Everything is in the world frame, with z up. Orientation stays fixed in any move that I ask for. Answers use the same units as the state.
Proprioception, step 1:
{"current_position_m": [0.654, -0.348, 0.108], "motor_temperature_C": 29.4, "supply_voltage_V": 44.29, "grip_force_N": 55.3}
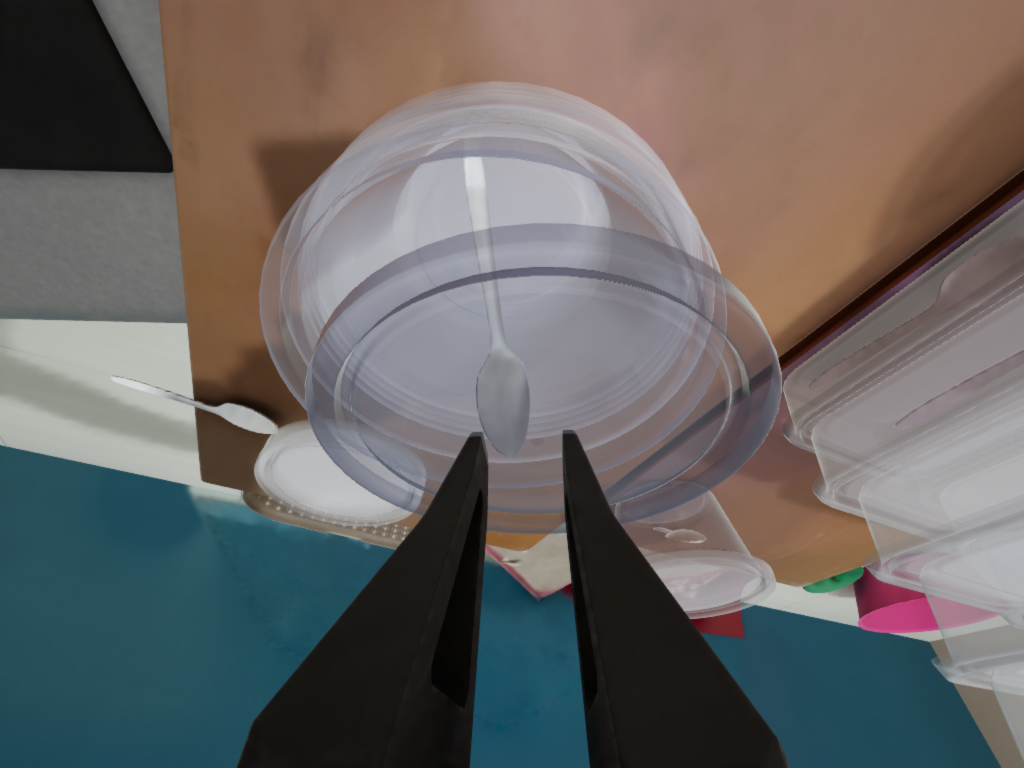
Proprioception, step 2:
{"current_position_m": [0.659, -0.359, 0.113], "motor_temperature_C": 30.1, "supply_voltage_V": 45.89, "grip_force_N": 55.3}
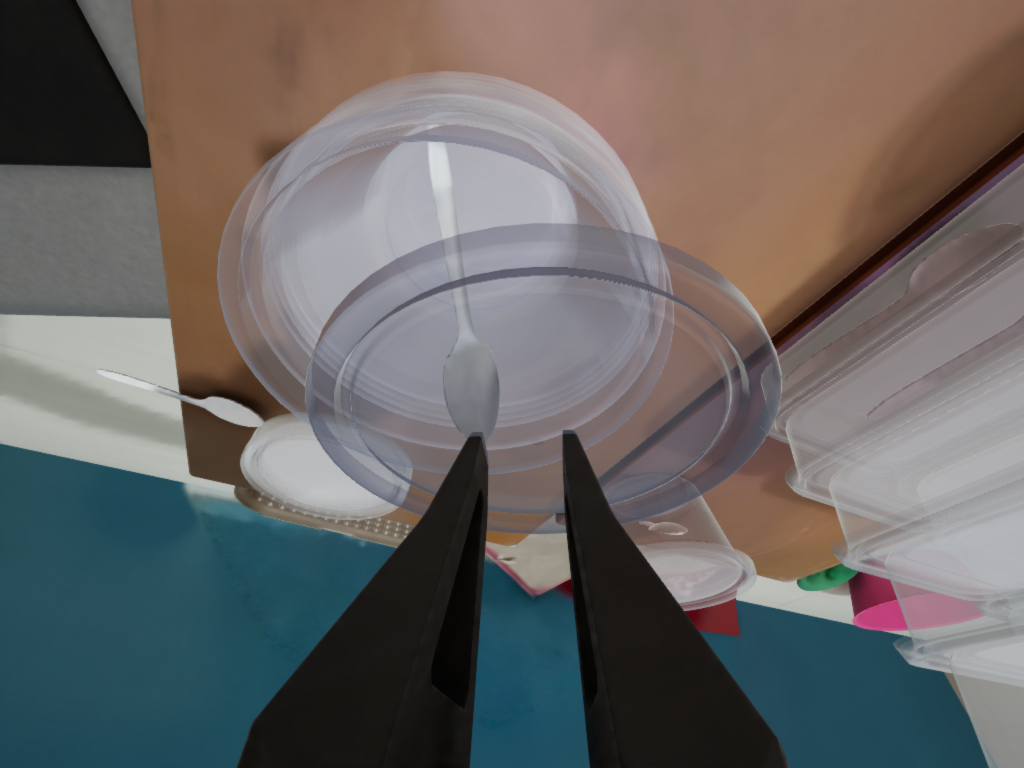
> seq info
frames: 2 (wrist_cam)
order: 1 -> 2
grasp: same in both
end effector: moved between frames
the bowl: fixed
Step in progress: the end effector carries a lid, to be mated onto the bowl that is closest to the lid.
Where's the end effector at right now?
[0.659, -0.359, 0.113]
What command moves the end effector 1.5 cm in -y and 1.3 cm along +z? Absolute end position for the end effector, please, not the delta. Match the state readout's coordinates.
[0.659, -0.374, 0.126]
